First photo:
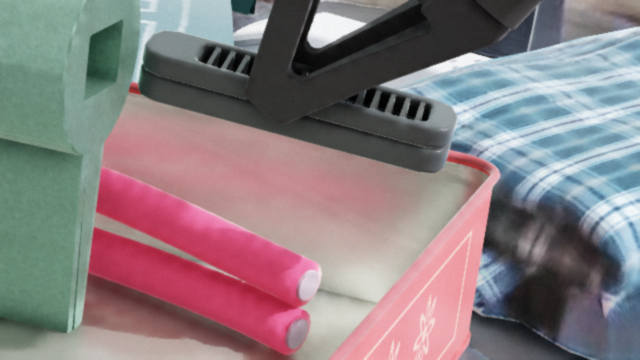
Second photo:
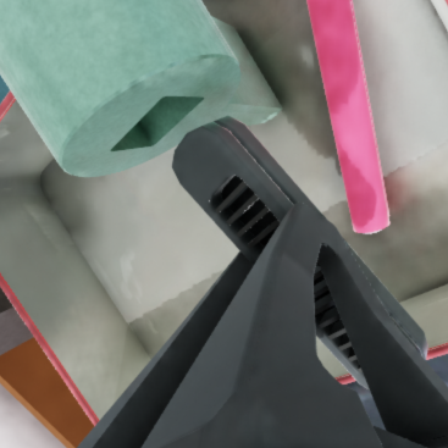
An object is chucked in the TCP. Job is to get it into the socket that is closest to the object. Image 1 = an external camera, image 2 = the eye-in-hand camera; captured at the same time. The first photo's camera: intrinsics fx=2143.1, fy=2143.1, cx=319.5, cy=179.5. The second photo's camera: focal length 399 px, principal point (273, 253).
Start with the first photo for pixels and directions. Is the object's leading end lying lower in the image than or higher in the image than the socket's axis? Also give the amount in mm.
2.2 mm higher

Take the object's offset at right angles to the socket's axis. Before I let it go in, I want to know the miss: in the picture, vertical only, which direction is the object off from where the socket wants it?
Up

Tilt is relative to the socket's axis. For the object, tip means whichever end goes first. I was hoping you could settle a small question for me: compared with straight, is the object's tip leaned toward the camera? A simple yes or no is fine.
Yes

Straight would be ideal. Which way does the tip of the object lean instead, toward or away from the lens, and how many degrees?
Toward the lens, 9°

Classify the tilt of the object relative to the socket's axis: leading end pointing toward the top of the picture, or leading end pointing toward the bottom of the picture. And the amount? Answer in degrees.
3 deg up

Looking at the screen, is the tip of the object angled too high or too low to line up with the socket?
Too high

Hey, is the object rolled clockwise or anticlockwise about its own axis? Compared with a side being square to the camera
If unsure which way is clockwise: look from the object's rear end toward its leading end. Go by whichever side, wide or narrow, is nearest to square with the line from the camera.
Anticlockwise

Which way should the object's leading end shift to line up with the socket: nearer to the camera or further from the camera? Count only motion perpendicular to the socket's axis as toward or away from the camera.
Nearer

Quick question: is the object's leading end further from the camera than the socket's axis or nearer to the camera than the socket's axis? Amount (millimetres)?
8.3 mm further

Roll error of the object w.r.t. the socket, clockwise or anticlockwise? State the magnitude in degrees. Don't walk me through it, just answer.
8 deg anticlockwise

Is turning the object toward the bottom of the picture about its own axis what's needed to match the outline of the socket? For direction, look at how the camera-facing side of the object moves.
No

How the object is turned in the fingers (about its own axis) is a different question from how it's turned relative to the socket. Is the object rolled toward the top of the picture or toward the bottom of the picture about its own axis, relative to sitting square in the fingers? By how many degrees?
4 deg down

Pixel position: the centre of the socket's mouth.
(103, 59)

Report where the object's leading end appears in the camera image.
(144, 60)

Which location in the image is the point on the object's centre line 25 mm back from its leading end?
(225, 81)

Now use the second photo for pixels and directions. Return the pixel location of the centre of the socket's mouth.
(158, 124)

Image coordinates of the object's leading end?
(195, 135)

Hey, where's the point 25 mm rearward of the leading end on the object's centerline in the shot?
(254, 202)

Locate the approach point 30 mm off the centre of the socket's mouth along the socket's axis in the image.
(213, 212)

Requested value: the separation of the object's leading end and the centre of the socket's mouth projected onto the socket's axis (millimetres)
9.4

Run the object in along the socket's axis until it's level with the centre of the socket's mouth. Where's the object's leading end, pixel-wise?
(177, 106)

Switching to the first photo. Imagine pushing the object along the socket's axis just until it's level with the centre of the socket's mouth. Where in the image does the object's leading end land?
(114, 53)

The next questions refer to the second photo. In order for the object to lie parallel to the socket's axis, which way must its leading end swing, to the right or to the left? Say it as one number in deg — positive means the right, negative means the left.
10
